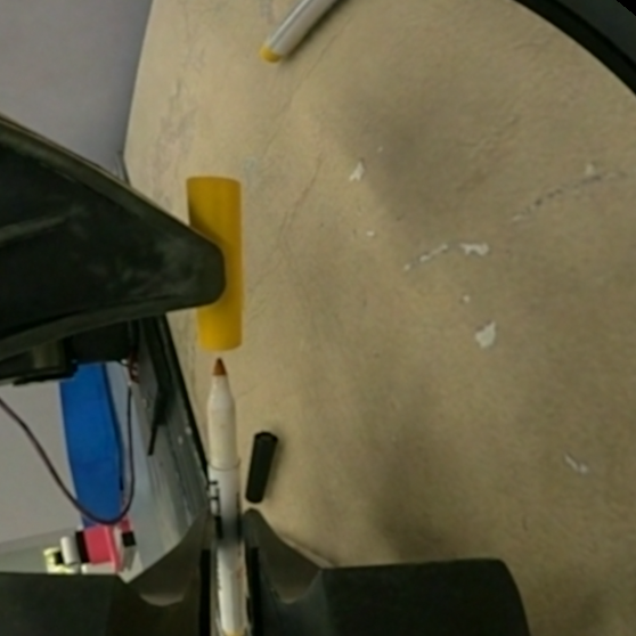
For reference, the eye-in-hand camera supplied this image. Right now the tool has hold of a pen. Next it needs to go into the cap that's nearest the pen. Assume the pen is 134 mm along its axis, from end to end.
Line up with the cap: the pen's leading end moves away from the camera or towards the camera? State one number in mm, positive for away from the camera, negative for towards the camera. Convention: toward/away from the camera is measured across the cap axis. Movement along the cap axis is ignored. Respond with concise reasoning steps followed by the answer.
Leading end at (219, 357), cap at (220, 343)
Gap along the axis ≈ 4.9 mm
Pushed straight in, it lands at (218, 340)
Its miss has a component of 3.2 px away from the camera
Scale that way ≈ 1.4 px/mm
Offset = 3.2 / 1.4 = 2.3 mm
Answer: -2.3
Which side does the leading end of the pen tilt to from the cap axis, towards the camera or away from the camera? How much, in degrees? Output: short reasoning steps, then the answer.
Leading end at (219, 357)
50 mm back along its center line: (226, 500)
If it were straight, that would be at (227, 501)
The difference has a component of 1.1 px away from the camera
At about 2.06 px/mm, that's 1.1 / 2.06 = 0.5 mm
Its back end leans asin(0.5 / 50) = 1° that way, so its leading end points towards the camera
Answer: 1° towards
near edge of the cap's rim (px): (221, 350)
